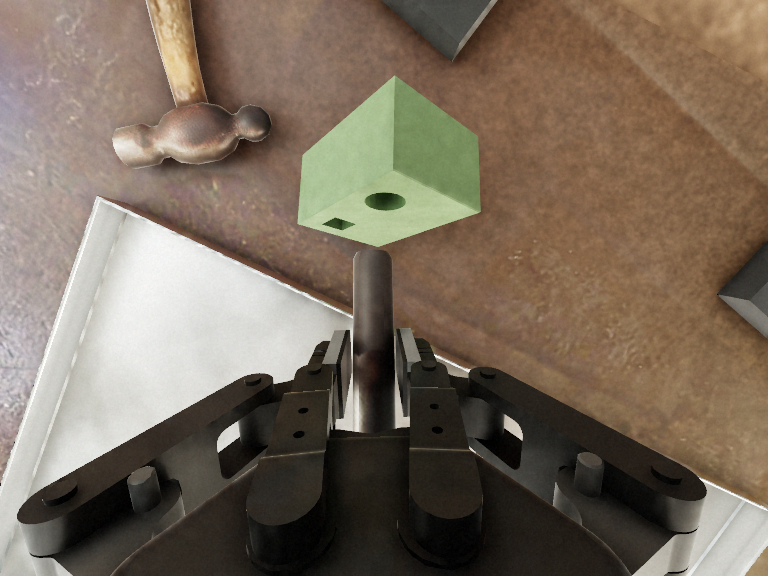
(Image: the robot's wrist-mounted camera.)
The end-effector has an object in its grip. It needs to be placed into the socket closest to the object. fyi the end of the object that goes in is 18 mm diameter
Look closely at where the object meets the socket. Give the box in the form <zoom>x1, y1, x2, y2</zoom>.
<zoom>230, 130, 570, 470</zoom>
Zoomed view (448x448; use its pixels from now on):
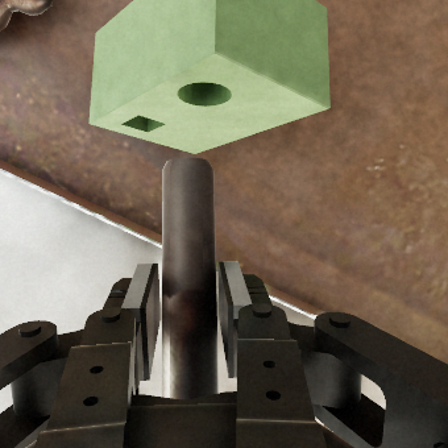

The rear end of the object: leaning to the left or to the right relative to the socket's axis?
right

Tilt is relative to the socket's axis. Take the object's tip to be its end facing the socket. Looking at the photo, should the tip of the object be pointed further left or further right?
It should be pointed further right.

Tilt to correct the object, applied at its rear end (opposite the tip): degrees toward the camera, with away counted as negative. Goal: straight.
4.7°

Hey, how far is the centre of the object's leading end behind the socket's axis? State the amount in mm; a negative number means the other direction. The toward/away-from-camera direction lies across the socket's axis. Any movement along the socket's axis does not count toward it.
-10

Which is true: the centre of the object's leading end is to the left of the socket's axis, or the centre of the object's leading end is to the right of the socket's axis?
left

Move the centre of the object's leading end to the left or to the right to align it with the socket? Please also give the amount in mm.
5 mm right
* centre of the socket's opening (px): [204, 94]
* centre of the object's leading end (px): [188, 162]
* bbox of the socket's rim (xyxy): [177, 82, 231, 106]
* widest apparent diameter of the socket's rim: 55 px
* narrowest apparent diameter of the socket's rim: 24 px
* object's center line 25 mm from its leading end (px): [188, 234]
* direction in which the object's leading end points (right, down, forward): [-0.01, -0.99, 0.11]
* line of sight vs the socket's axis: 65.0 degrees
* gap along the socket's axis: 30 mm
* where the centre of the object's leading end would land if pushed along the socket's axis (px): [190, 82]
